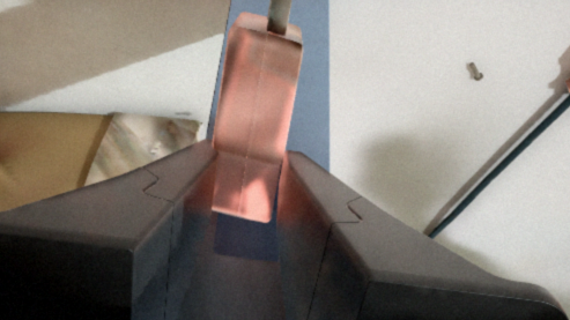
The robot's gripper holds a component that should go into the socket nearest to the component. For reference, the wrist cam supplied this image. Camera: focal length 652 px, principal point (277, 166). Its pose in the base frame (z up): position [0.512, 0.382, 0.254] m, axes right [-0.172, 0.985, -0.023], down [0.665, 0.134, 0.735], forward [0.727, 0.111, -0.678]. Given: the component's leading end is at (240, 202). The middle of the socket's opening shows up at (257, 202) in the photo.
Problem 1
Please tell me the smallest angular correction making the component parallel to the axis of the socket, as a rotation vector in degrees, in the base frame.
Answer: [0, 28, 1]
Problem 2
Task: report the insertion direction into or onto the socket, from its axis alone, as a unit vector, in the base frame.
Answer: [1.00, 0.00, 0.00]
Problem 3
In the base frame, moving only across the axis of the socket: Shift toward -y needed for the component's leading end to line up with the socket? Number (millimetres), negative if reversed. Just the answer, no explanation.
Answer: -4.7
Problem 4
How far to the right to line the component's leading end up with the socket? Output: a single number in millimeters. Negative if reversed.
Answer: +4.1
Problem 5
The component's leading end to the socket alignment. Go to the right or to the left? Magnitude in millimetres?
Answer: Right, 4.1 mm
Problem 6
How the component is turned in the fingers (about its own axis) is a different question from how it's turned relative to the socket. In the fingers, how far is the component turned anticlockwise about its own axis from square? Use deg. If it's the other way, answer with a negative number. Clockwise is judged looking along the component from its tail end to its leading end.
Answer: -2
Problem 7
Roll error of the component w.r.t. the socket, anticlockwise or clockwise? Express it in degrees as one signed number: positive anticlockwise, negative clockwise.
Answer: -3
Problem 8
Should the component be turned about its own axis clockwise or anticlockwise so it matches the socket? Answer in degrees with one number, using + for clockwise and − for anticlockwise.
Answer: -3
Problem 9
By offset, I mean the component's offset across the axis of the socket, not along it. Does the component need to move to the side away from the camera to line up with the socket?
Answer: Yes
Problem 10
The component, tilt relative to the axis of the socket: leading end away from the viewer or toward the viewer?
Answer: Toward
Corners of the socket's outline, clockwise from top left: (227, 147), (296, 158), (291, 265), (212, 253)
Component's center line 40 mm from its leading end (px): (269, 41)
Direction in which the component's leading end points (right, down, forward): [-0.18, 0.93, 0.32]
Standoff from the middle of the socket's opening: 4.8 mm
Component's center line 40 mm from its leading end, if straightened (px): (266, 78)
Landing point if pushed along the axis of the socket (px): (238, 214)
